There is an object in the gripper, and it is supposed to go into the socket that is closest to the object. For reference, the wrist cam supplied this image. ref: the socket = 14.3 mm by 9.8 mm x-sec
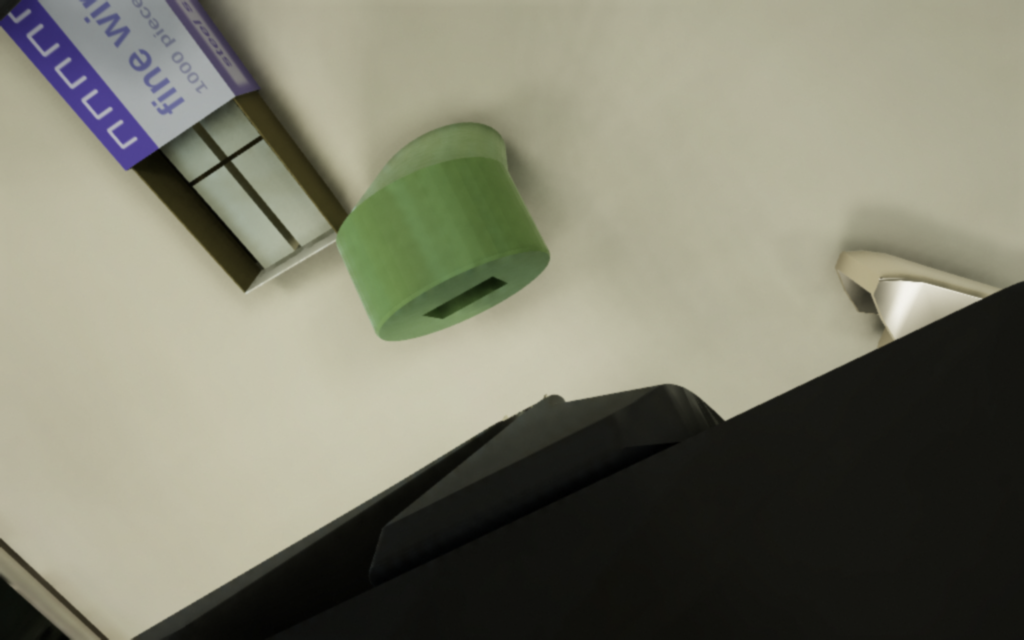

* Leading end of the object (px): [524, 407]
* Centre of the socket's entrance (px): [466, 298]
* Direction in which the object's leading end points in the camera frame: [-0.48, -0.87, -0.02]
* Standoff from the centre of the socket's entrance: 2.2 cm
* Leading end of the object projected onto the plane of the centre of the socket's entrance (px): [472, 301]

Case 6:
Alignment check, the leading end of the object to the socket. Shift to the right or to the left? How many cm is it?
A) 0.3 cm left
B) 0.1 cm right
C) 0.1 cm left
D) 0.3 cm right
C

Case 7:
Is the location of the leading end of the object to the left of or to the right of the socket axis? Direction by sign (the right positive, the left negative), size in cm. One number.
0.1

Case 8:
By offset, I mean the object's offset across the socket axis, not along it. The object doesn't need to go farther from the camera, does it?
No, it doesn't.

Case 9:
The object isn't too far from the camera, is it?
Yes, it is.

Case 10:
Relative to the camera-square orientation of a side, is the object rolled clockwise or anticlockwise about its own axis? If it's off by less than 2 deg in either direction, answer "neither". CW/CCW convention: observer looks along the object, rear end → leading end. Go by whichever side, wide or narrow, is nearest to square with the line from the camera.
Anticlockwise

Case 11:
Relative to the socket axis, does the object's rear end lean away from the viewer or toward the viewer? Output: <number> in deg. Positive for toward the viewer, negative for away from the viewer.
-11

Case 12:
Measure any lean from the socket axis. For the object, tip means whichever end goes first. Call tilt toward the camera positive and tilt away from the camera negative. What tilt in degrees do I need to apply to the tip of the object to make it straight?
-11°

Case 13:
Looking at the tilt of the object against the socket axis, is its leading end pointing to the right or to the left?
Left
